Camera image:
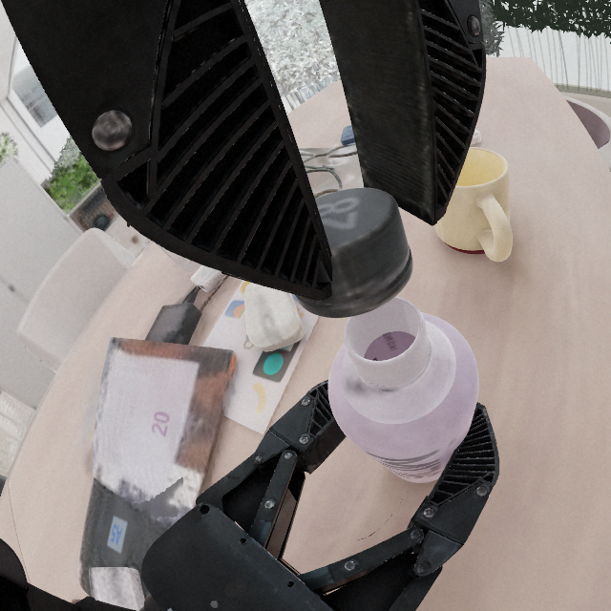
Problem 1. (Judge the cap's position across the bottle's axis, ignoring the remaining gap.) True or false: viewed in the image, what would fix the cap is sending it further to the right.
True
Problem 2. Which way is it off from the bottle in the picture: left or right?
Left
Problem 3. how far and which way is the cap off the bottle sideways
1.8 mm left
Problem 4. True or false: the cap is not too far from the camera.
False
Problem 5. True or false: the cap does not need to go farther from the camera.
True
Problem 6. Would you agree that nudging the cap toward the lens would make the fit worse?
No
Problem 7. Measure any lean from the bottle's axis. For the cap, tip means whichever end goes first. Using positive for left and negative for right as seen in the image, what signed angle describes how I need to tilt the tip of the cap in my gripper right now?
-3°
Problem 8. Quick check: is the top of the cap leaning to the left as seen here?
No.
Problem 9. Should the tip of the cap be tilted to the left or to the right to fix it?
The tip should be tilted to the right.
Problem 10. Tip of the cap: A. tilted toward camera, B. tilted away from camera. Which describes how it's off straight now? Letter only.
A
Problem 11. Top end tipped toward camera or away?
away
